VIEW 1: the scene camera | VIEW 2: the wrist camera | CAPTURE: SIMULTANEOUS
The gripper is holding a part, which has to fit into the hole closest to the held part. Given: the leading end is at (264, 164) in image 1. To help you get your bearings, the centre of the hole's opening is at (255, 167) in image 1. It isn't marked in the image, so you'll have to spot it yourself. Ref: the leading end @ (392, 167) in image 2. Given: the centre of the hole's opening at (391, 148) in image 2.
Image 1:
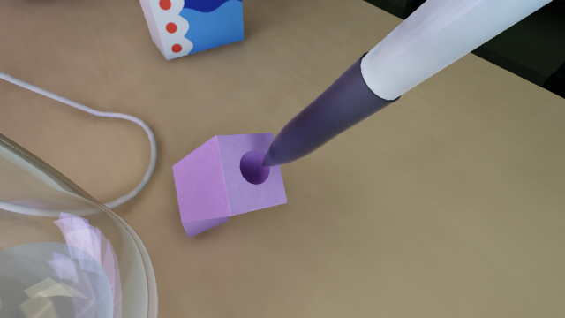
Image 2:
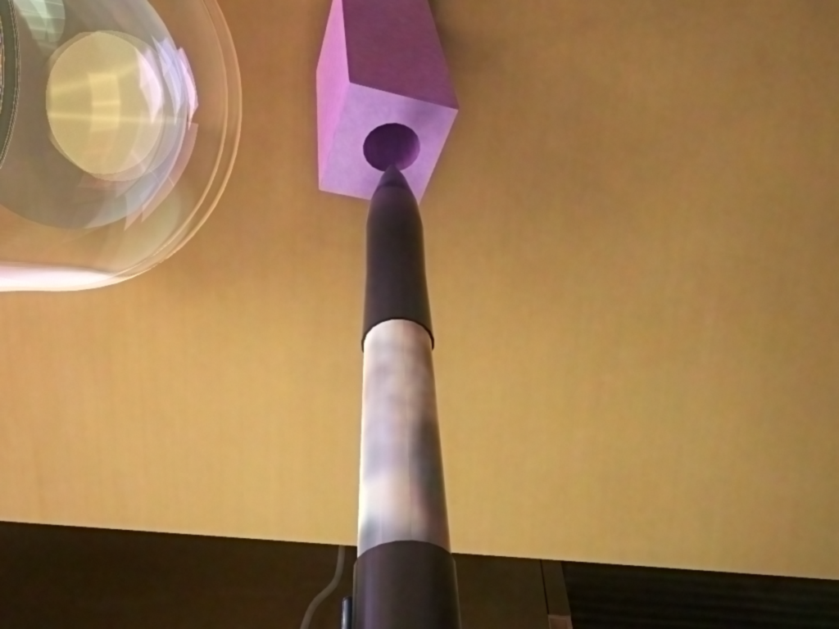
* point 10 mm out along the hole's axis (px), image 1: (271, 161)
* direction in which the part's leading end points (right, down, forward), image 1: [-0.45, 0.31, 0.84]
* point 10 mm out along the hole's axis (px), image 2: (396, 178)
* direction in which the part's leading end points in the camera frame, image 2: [-0.05, -0.64, 0.76]
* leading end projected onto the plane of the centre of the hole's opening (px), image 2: (389, 149)
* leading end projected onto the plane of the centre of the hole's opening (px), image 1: (254, 168)
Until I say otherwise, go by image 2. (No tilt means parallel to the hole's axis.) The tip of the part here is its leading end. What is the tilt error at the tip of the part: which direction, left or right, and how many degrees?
Right, 3°
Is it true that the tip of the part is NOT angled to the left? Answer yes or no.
yes
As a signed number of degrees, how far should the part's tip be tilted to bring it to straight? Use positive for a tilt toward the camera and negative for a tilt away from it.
+9°
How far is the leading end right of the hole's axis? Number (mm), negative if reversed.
-0.5
